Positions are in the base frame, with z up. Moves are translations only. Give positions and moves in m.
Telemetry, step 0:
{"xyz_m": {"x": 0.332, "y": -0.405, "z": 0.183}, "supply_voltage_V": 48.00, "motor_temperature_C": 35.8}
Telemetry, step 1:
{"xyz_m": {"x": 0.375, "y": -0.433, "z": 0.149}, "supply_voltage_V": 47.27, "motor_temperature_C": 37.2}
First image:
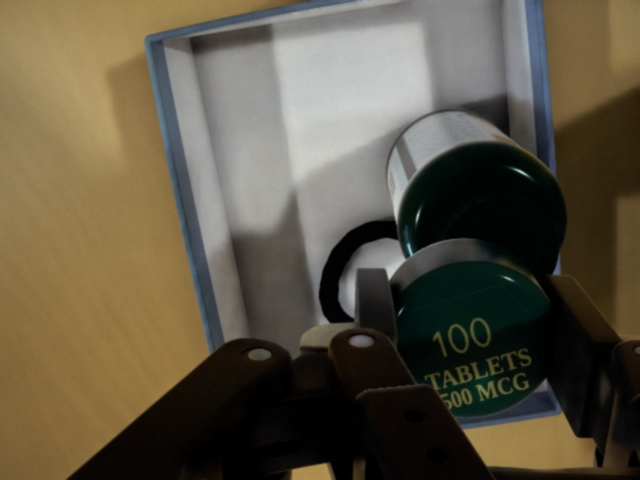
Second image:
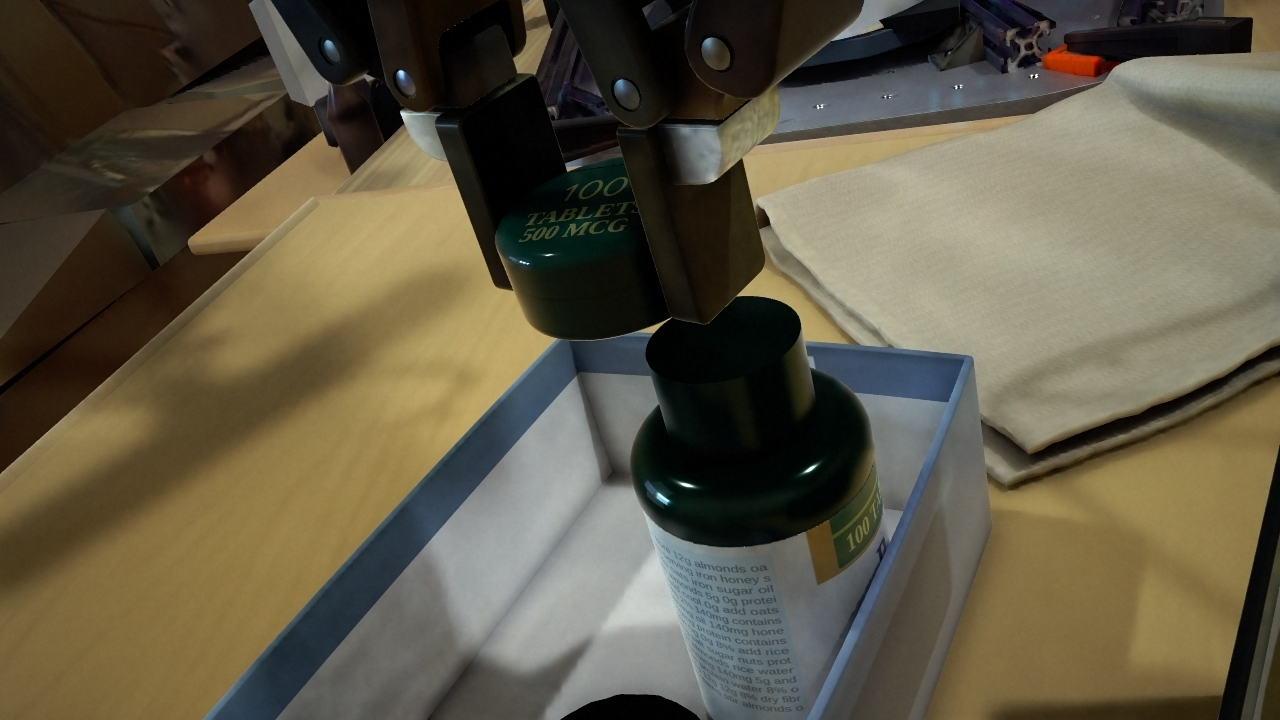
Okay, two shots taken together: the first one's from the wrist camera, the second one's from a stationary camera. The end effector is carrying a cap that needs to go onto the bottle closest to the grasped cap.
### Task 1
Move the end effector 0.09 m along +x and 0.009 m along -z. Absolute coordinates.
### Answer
{"x": 0.465, "y": -0.433, "z": 0.140}
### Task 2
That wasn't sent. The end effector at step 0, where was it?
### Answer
{"x": 0.332, "y": -0.405, "z": 0.183}
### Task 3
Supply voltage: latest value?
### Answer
47.27 V
